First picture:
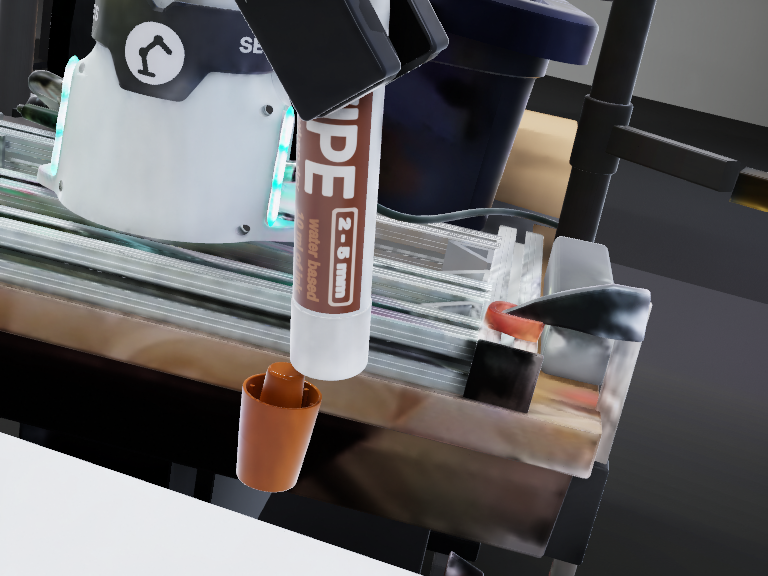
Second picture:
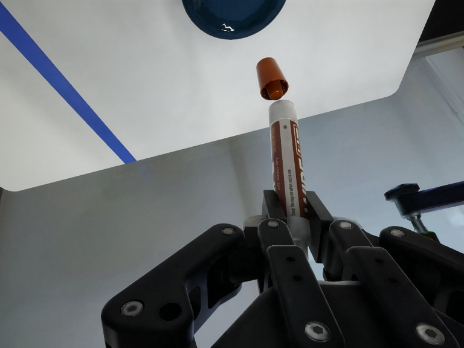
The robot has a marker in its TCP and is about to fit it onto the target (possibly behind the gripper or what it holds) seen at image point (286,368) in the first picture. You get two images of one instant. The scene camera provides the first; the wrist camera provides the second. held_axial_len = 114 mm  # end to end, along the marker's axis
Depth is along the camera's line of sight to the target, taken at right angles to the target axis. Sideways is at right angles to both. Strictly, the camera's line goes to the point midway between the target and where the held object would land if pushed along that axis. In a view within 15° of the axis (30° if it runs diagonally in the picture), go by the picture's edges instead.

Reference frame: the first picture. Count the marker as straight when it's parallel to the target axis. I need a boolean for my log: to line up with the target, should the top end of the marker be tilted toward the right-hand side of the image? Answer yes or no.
yes
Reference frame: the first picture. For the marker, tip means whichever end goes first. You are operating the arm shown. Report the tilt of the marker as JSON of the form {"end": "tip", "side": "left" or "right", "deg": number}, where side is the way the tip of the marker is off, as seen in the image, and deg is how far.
{"end": "tip", "side": "right", "deg": 7}
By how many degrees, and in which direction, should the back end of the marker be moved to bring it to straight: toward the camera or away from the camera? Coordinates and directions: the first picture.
9°, away from the camera
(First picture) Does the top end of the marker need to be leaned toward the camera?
No
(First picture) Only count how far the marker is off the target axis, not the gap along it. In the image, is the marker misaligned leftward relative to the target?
No
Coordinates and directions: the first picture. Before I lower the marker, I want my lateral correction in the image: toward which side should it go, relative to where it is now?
The left.
